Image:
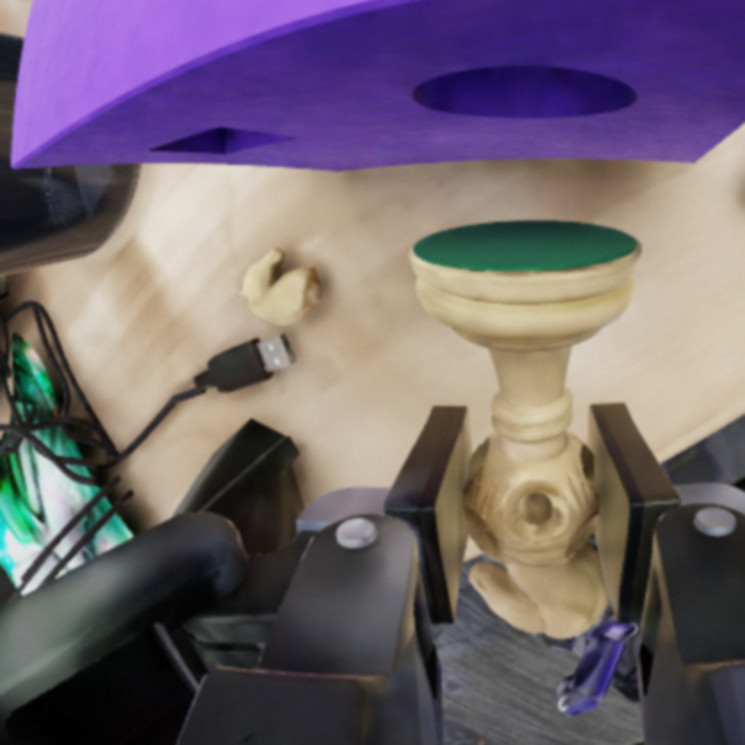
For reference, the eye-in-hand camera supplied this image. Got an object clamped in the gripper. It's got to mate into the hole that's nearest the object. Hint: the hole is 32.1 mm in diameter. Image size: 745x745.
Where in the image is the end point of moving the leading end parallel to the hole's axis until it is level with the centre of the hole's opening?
(527, 89)
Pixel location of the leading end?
(525, 237)
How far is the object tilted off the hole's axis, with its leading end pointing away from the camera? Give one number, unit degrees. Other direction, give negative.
-9
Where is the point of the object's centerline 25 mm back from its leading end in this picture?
(529, 399)
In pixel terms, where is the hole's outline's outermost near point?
(524, 65)
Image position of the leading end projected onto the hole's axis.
(522, 236)
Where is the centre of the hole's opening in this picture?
(524, 97)
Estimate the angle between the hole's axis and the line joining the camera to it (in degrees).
76
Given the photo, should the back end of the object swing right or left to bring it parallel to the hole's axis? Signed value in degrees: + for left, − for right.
1
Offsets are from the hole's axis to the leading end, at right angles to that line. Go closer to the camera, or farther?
Farther.
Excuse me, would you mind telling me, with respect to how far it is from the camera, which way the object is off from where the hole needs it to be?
Too near the camera
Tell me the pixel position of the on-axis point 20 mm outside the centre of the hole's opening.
(522, 232)
